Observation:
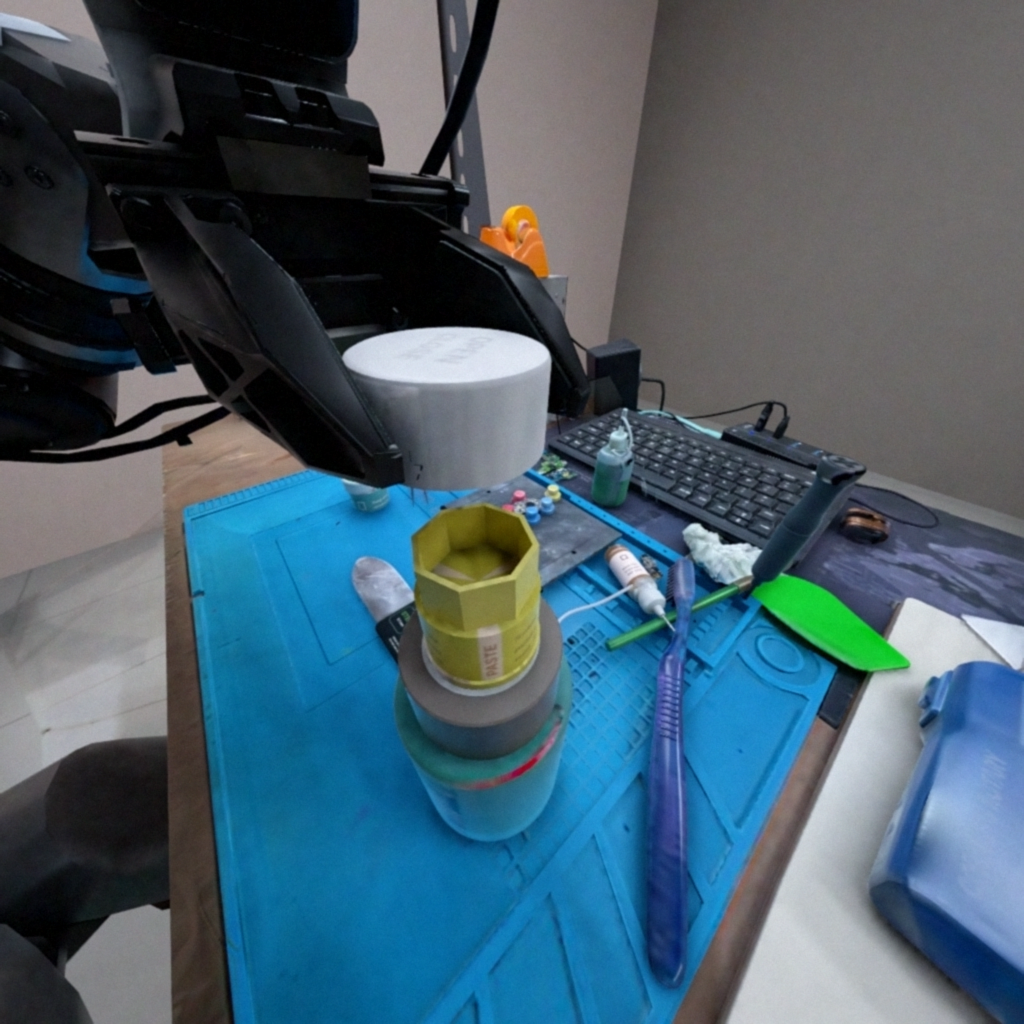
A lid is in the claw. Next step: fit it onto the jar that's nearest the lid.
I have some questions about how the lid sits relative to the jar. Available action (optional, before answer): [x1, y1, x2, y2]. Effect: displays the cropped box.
[290, 310, 630, 650]
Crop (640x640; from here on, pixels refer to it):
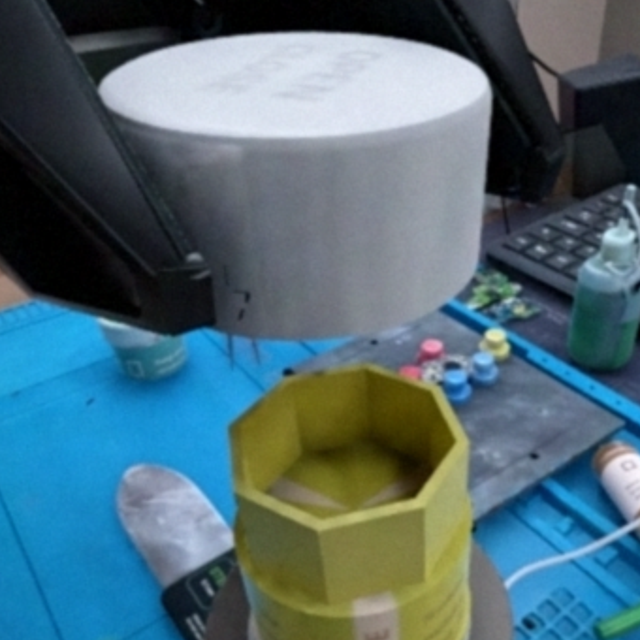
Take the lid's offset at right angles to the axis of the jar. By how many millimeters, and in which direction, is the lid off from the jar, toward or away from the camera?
3 mm away from the camera
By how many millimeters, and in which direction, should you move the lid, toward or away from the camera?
3 mm toward the camera
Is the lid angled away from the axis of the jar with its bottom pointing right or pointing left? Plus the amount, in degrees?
1° left
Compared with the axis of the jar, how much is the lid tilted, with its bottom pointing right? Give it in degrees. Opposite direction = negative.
-1
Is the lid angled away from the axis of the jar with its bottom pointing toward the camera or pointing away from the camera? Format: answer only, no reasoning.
away
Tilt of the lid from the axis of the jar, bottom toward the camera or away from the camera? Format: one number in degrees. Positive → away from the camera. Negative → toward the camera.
2
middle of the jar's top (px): (346, 433)
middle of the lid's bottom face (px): (315, 247)
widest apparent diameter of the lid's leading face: 334 px
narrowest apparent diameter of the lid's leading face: 156 px
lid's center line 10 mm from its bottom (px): (307, 153)
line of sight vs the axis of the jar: 48°
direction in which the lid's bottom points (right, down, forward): [-0.02, 0.78, 0.63]
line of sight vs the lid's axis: 63°
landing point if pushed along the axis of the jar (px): (334, 416)
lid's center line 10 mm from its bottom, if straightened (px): (305, 152)
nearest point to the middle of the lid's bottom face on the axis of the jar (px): (329, 261)
